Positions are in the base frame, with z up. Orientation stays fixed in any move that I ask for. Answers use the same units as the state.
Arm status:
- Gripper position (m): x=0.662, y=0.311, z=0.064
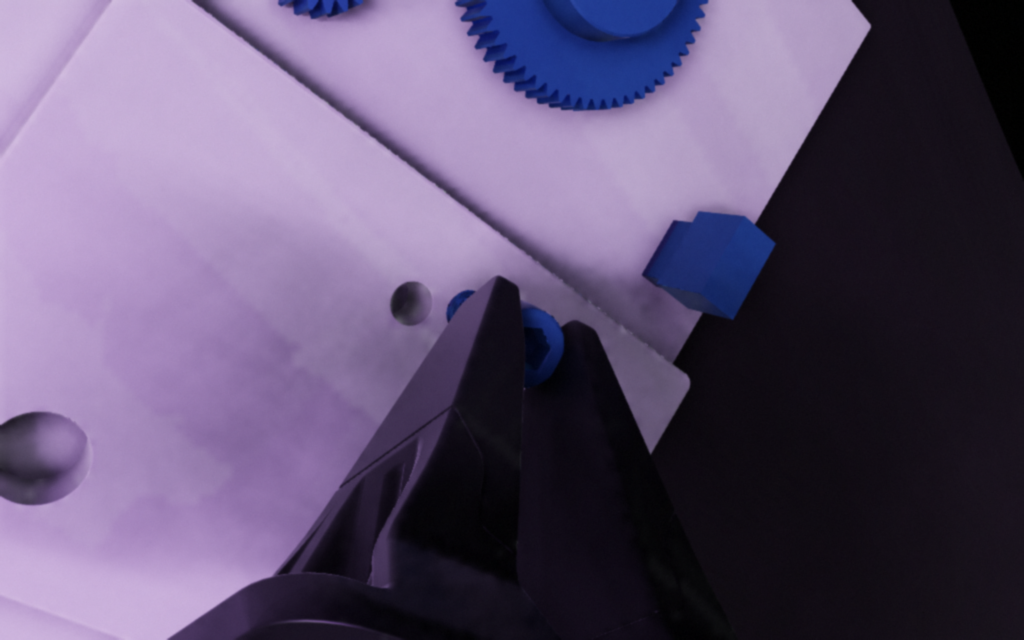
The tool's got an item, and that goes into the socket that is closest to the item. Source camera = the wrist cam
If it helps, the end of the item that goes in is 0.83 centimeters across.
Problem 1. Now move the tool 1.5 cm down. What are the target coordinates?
x=0.662, y=0.311, z=0.049
